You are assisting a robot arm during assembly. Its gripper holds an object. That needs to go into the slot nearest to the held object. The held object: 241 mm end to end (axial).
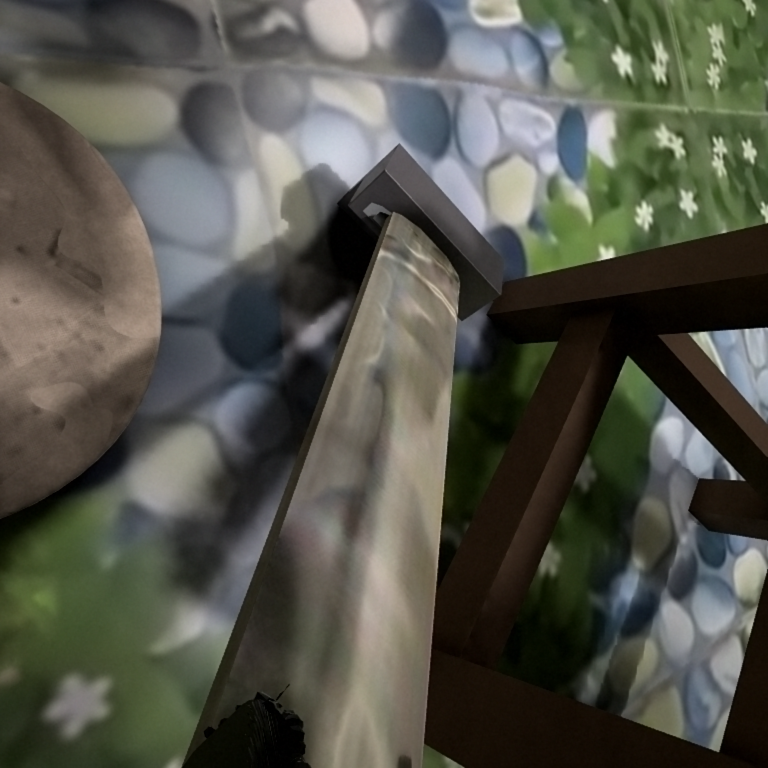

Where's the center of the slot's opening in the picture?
(413, 247)
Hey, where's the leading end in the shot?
(426, 248)
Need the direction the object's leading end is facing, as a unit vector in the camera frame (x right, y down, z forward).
[0.14, -0.58, 0.80]
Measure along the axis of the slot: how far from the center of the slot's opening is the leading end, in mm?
7.3 mm
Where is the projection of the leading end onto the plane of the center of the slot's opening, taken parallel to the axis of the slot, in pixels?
(429, 241)
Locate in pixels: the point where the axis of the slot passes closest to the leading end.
(411, 254)
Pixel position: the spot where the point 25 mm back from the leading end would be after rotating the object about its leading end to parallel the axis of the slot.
(418, 274)
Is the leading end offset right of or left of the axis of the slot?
Right
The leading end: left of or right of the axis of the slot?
Right
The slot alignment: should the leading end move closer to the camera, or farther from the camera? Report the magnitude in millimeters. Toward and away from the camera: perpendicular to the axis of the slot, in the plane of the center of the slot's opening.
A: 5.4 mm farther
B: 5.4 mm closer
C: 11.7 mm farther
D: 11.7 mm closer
A
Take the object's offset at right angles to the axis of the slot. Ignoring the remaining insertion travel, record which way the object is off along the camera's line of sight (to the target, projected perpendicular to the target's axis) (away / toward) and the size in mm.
Toward, 5.4 mm
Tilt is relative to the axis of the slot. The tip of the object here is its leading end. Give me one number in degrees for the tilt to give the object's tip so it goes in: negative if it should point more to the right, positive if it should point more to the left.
-2°
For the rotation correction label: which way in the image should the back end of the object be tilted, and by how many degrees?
Left, 2°
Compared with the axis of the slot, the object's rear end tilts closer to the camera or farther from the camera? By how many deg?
5° closer
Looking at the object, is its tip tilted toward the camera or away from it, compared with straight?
away
